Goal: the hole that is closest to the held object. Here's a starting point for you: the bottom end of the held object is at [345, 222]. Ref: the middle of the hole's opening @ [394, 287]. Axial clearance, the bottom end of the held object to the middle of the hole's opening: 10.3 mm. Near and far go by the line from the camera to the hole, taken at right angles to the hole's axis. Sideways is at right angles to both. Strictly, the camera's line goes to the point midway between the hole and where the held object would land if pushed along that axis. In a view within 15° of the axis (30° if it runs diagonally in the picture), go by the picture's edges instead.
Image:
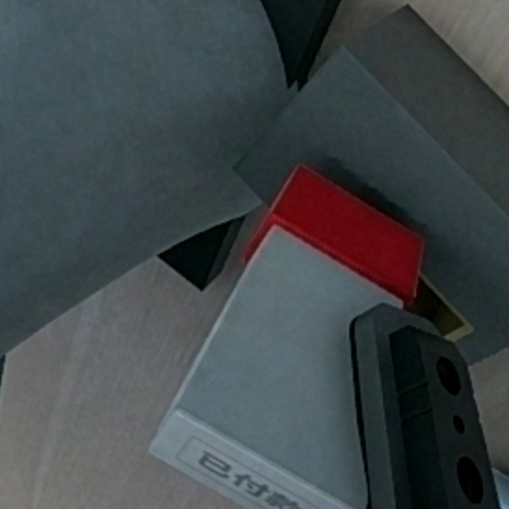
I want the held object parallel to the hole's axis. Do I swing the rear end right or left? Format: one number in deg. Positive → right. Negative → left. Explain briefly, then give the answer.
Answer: Leading end at [345, 222]
50 mm back along its center line: [284, 394]
If it were straight, that would be at [231, 365]
The difference has a component of 59.9 px right
At about 5.44 px/mm, that's 59.9 / 5.44 = 11.0 mm
Its rear end leans asin(11.0 / 50) = 13° that way, so its leading end points left
Answer: -13
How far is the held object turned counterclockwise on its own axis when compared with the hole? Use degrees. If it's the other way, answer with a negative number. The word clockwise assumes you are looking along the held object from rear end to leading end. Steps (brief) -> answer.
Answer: Across its leading end, its midline runs from [284, 185] to [406, 259]
Matched to the hole, that would run from [290, 178] to [399, 265]
So it's rolled about 9° counterclockwise
Answer: +9
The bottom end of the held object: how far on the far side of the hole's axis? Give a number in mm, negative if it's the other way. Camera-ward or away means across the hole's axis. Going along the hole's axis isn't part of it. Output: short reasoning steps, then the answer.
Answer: Leading end at [345, 222], hole at [394, 287]
Gap along the axis ≈ 10.3 mm
Pushed straight in, it lands at [361, 203]
Its miss has a component of 49.3 px toward the camera
Scale that way ≈ 2.65 px/mm
Offset = 49.3 / 2.65 = 18.6 mm
Answer: -18.6
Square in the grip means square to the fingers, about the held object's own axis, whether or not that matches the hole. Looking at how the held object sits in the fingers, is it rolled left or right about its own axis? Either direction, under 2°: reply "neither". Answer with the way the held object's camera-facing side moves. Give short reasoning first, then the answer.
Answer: Across its leading end, its midline runs from [284, 185] to [406, 259]
Square in the fingers, that would run from [295, 173] to [393, 269]
So it's rolled about 16° left
Answer: Left
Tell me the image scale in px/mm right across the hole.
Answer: 3.6
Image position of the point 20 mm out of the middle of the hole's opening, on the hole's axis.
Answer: [367, 336]
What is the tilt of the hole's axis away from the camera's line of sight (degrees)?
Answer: 45
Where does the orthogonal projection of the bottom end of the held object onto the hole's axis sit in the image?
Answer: [381, 311]
